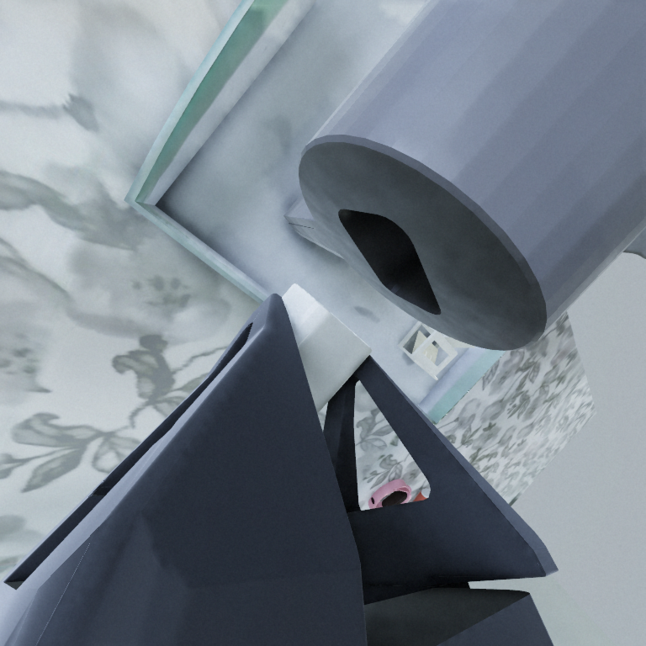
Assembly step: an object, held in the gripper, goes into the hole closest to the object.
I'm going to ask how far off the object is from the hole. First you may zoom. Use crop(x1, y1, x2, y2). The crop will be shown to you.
crop(280, 190, 520, 430)
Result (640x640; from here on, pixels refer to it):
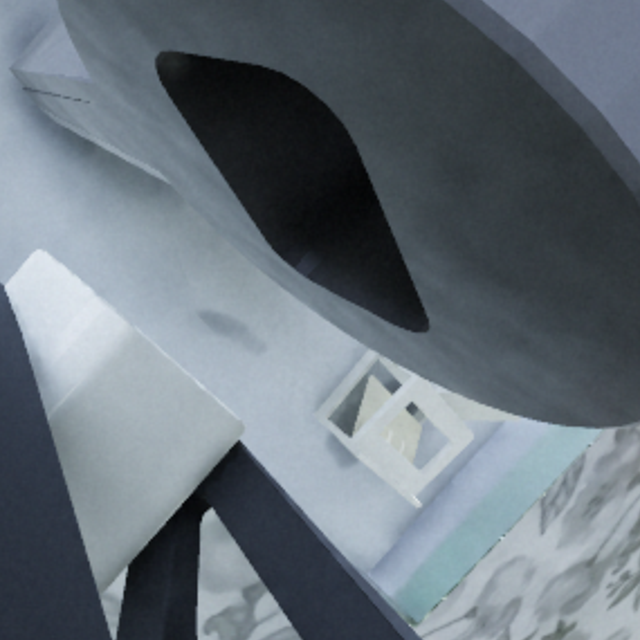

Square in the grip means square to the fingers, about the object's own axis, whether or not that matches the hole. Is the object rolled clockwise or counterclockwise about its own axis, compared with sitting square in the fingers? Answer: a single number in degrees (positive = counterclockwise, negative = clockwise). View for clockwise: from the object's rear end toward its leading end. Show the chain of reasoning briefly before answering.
Across its leading end, its midline runs from [59, 262] to [214, 397]
Square in the fingers, that would run from [52, 256] to [223, 405]
So it's rolled about 9° clockwise
Answer: -9

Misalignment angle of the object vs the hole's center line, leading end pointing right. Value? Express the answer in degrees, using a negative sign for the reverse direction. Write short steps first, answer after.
Leading end at [148, 339]
20 mm back along its center line: [64, 436]
If it were straight, that would be at [63, 435]
The difference has a component of 2.0 px right
At about 6.38 px/mm, that's 2.0 / 6.38 = 0.3 mm
Its rear end leans asin(0.3 / 20) = 1° that way, so its leading end points left
Answer: -1

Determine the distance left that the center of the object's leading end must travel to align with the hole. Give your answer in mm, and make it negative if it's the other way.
-3.0

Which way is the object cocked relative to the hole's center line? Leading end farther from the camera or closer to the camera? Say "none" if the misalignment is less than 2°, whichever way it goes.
none

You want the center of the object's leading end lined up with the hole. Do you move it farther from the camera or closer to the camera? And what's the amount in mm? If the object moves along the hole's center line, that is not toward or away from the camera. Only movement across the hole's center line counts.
Closer, 22.5 mm

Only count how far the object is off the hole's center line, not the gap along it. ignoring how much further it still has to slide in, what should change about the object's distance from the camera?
make it closer

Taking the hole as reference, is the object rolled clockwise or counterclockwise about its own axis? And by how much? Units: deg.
Counterclockwise, 3°

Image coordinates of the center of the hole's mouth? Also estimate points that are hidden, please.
[297, 206]

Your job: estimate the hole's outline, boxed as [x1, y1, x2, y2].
[155, 50, 428, 332]

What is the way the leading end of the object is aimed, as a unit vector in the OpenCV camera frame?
[0.65, -0.76, -0.04]

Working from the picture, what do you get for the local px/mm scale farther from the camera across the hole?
3.0

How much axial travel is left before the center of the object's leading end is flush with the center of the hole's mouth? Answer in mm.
22.6 mm

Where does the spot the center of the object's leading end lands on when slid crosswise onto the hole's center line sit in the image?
[165, 353]

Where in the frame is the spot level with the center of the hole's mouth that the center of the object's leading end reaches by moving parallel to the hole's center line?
[246, 229]
